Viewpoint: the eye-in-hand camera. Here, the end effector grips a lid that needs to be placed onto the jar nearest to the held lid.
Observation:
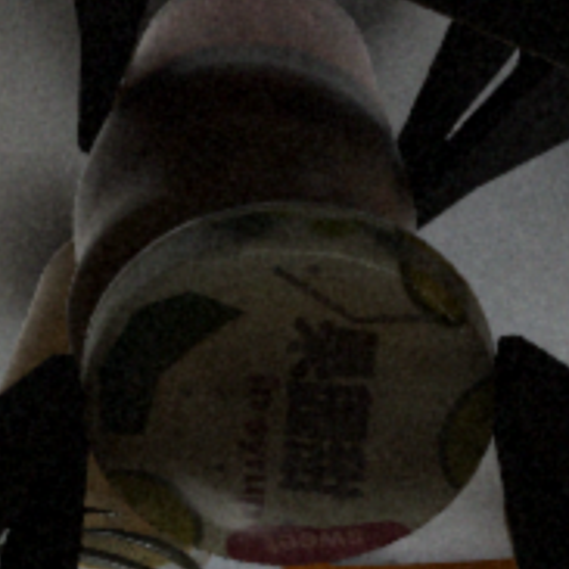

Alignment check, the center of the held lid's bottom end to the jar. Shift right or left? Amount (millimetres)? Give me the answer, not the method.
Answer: Left, 7 mm
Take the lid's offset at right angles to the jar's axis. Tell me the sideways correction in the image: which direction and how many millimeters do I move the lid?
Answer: Left, 7 mm
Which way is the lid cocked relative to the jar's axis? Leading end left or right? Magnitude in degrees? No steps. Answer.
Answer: Right, 1 degree
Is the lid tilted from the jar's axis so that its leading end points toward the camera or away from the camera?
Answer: Away
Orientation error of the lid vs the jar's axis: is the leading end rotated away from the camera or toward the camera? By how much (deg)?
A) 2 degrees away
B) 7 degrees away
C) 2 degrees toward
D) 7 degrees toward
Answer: B
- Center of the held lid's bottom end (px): [289, 387]
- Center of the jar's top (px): [238, 358]
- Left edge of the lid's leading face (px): [84, 380]
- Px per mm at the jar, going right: 6.8
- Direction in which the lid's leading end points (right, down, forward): [-0.02, -0.24, 0.97]
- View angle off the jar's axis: 39 degrees
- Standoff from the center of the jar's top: 6 mm
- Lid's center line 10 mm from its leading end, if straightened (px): [290, 435]
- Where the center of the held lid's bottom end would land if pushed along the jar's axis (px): [288, 359]
